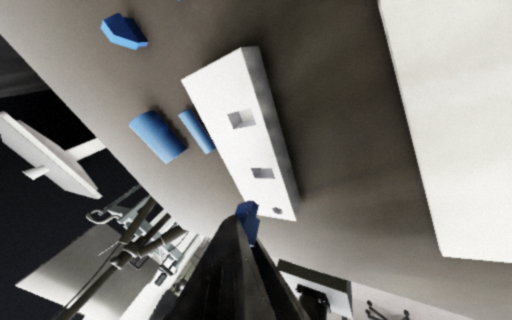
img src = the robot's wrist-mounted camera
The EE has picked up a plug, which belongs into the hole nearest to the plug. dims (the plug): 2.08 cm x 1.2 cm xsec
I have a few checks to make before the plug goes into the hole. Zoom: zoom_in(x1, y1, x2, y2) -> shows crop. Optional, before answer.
zoom_in(230, 140, 330, 240)
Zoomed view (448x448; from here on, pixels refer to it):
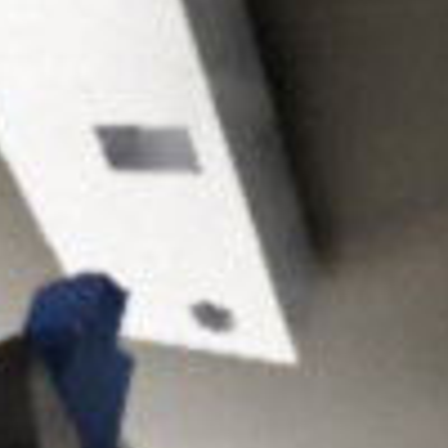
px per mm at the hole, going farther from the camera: 3.4
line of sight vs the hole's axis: 47°
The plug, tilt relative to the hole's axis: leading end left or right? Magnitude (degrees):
11° left
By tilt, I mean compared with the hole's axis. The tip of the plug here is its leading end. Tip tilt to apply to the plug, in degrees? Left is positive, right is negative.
-11°
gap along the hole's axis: 35 mm
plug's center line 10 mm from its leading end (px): (61, 348)
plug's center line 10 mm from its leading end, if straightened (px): (49, 343)
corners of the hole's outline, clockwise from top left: (91, 125), (186, 123), (204, 174), (111, 172)
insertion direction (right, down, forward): [0.40, -0.57, 0.72]
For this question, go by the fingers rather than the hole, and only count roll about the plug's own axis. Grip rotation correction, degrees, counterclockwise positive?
-7°
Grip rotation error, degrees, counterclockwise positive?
+7°
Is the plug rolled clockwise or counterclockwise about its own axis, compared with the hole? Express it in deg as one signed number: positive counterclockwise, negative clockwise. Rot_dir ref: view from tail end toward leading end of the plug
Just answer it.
21
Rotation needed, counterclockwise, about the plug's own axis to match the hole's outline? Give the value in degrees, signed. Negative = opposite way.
-21
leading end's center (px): (78, 291)
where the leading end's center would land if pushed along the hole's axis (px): (155, 153)
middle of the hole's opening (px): (146, 149)
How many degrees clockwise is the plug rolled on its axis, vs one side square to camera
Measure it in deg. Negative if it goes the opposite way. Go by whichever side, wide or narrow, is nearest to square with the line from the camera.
36
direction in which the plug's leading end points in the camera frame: [0.22, -0.65, 0.73]
